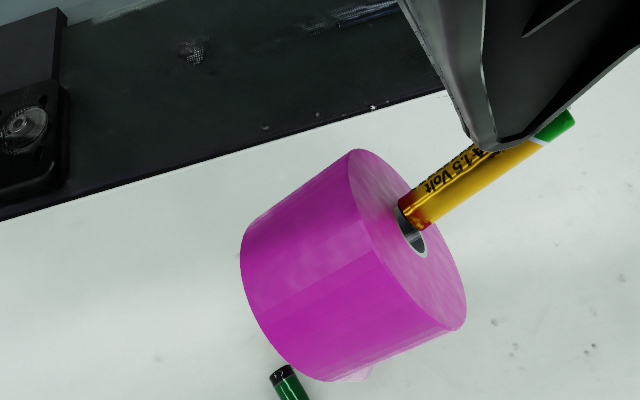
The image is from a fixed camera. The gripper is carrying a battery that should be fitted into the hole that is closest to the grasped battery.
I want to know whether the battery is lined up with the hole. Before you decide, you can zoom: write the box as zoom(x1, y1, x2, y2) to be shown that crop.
zoom(340, 110, 520, 290)
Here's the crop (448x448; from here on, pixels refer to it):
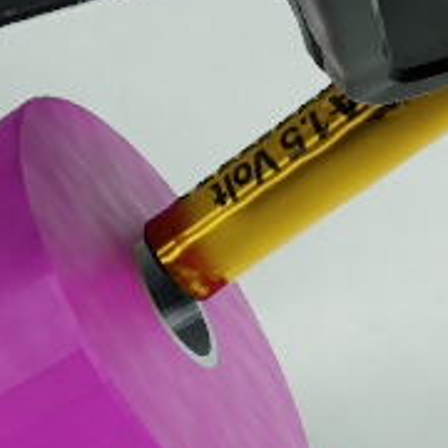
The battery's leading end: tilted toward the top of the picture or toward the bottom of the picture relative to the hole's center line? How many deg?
down, 5°
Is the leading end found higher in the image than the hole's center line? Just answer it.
yes
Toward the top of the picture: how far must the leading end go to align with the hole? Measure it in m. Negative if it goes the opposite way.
-0.0037
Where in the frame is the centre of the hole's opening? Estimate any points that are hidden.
(176, 302)
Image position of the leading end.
(172, 263)
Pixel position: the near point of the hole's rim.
(160, 313)
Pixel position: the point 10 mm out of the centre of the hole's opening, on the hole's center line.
(260, 255)
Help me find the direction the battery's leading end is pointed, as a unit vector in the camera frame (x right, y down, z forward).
[-0.70, 0.58, 0.42]
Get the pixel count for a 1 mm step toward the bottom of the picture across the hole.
9.8
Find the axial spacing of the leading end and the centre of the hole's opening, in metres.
0.0012 m
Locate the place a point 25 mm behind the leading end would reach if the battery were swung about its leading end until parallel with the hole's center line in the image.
(391, 134)
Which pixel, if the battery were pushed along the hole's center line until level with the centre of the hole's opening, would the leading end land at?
(162, 269)
